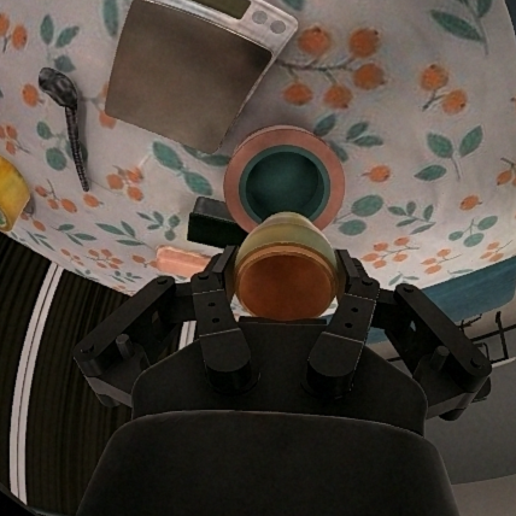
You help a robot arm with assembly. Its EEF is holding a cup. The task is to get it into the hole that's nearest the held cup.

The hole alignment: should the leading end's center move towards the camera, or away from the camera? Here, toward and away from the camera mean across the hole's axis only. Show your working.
Leading end at (287, 238), hole at (285, 190)
Gap along the axis ≈ 27.6 mm
Pushed straight in, it lands at (284, 220)
Its miss has a component of 29.9 px away from the camera
Scale that way ≈ 1.22 px/mm
Offset = 29.9 / 1.22 = 24.5 mm
Answer: towards
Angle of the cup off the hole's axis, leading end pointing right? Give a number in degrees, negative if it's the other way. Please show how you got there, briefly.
Leading end at (287, 238)
50 mm back along its center line: (285, 286)
If it were straight, that would be at (294, 285)
The difference has a component of 8.8 px left
At about 1.9 px/mm, that's 8.8 / 1.9 = 4.6 mm
Its tail end leans asin(4.6 / 50) = 5° that way, so its leading end points right
Answer: 5
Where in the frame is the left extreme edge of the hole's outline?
(246, 197)
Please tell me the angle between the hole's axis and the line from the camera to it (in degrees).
19
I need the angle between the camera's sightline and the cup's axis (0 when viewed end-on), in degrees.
30
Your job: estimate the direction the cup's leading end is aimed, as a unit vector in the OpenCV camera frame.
[0.03, -0.54, 0.84]
